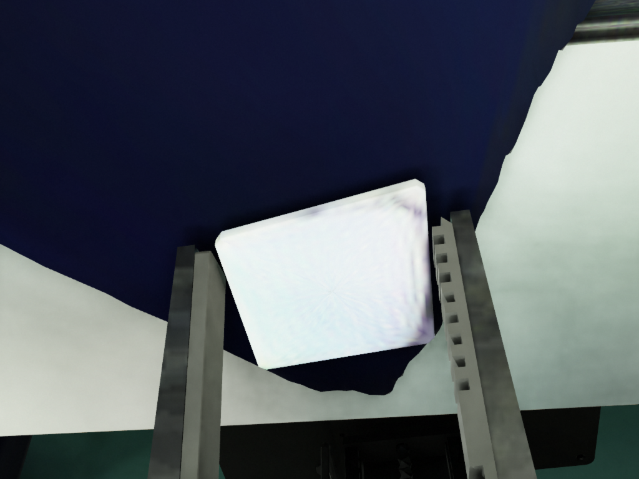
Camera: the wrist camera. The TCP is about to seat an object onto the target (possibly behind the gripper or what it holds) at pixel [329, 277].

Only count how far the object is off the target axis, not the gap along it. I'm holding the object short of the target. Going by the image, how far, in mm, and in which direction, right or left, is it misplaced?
1 mm, right

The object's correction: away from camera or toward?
Away from the camera.
